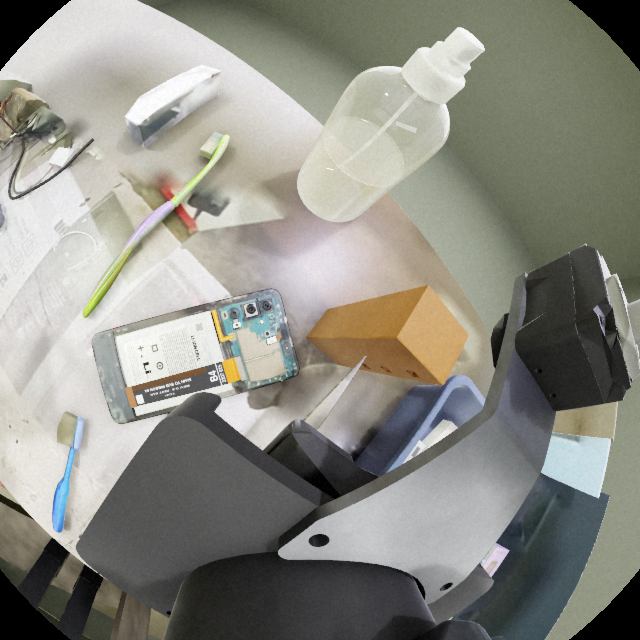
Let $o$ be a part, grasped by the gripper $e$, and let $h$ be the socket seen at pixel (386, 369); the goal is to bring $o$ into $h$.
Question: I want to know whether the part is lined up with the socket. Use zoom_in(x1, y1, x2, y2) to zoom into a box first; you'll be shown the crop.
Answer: zoom_in(310, 320, 410, 420)
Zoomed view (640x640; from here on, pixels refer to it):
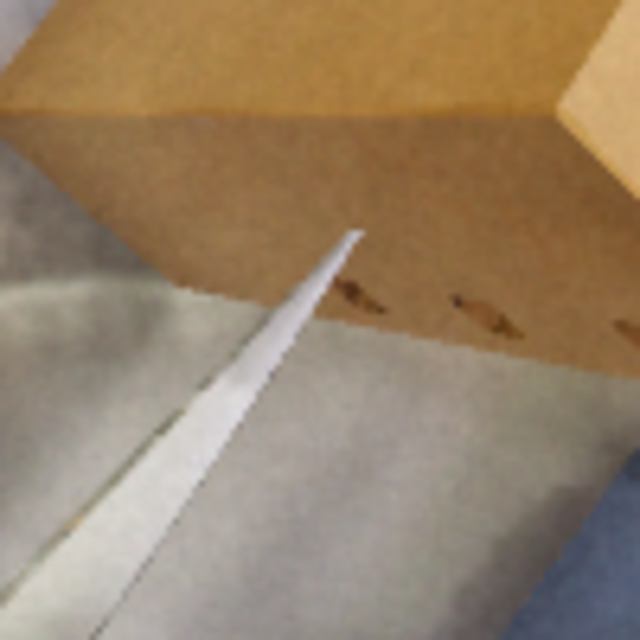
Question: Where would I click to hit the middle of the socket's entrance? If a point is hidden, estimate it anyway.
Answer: (487, 317)
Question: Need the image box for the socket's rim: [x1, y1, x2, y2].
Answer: [445, 295, 530, 340]
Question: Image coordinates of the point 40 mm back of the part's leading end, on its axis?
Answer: (66, 591)
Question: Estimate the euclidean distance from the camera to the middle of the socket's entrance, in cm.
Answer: 16.8 cm
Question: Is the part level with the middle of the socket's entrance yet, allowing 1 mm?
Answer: no
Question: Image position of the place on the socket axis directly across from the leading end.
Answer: (470, 343)
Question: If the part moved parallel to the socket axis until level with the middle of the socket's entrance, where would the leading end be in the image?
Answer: (374, 204)
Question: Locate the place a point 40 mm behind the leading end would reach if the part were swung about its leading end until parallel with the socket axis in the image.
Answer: (87, 607)
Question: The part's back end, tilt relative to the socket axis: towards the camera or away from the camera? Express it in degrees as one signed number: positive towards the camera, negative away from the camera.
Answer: 0
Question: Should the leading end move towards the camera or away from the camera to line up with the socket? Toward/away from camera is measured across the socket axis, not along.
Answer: away
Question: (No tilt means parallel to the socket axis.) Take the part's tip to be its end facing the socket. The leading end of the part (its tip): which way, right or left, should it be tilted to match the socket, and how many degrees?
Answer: Left, 3°
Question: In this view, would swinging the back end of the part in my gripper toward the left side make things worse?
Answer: Yes
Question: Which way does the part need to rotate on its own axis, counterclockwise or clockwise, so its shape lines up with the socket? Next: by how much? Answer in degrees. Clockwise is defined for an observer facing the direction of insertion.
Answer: Unclear from this view: probably between 48° clockwise and 2° clockwise. I'd look again from closer, or from another side.
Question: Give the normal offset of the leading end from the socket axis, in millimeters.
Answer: 18 mm
